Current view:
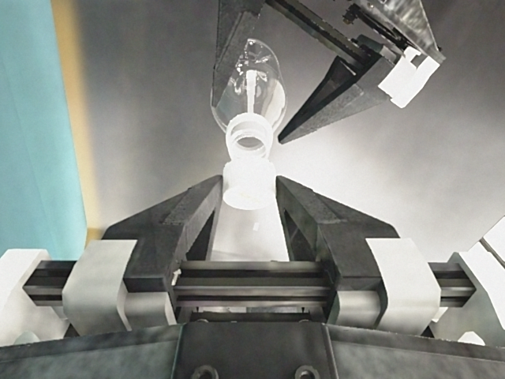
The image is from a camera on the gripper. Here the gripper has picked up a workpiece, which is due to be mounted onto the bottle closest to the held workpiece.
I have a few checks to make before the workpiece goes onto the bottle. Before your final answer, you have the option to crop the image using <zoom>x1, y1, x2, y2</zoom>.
<zoom>190, 110, 290, 210</zoom>
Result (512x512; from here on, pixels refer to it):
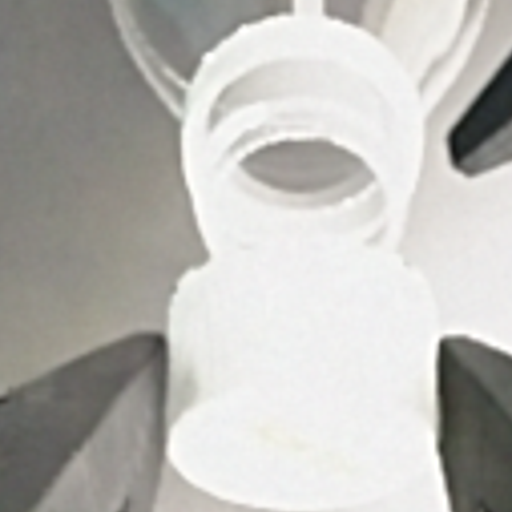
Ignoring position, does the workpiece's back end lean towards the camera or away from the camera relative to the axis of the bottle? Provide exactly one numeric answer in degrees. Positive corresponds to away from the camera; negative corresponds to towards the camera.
23.3
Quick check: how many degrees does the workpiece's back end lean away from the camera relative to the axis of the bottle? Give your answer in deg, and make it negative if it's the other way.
23.3
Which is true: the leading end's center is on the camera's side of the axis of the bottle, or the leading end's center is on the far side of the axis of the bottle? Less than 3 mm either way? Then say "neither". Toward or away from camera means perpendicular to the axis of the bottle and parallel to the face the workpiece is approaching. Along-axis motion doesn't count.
Far side
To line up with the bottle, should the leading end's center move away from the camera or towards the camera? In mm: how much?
4 mm towards
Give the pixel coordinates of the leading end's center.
x=302, y=311
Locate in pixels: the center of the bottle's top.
x=301, y=216
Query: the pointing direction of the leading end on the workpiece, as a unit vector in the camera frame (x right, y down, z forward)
[0.00, -0.87, 0.49]
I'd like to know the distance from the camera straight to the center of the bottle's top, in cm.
18.1 cm
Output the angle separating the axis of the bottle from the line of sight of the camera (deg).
30.2
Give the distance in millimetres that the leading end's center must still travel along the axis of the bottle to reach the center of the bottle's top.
15 mm
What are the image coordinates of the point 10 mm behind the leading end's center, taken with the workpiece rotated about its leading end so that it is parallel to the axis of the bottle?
x=302, y=362
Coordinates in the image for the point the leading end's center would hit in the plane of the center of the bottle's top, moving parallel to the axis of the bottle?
x=301, y=243
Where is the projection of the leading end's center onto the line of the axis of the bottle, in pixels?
x=302, y=284
